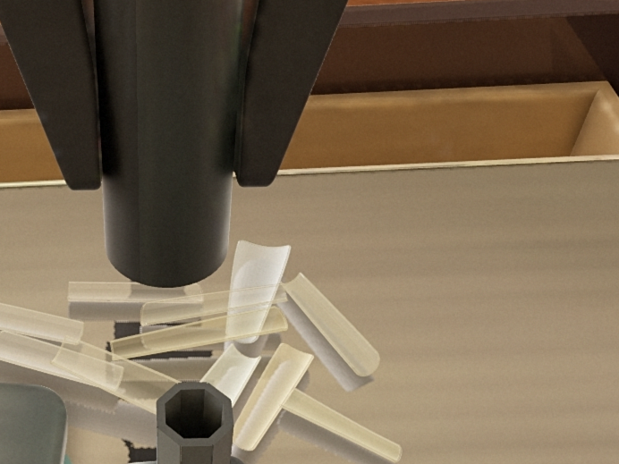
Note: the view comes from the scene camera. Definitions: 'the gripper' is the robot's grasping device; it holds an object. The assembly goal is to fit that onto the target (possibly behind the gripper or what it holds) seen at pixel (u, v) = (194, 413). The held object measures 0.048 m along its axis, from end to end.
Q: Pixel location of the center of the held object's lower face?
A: [166, 242]

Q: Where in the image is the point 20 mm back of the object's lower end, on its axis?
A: [167, 126]

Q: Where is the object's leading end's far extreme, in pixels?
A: [167, 201]

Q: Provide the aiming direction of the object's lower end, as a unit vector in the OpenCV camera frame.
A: [0.05, 0.69, 0.72]

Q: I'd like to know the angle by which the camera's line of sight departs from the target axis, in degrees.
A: 34°

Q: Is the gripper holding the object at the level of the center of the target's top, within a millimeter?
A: No

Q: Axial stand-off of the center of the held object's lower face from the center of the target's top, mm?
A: 31.6 mm

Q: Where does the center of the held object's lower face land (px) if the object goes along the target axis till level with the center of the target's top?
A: [166, 377]

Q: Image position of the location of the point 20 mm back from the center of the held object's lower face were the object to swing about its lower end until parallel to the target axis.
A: [166, 128]

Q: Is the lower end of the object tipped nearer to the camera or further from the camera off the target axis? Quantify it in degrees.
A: Nearer, 1°

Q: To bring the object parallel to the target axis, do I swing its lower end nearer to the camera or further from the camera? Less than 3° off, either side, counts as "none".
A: none

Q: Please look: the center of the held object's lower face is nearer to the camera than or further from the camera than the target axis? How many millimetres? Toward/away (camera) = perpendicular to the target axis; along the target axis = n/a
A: Further, 6.8 mm

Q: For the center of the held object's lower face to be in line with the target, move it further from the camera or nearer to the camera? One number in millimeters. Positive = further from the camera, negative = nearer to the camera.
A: -6.8
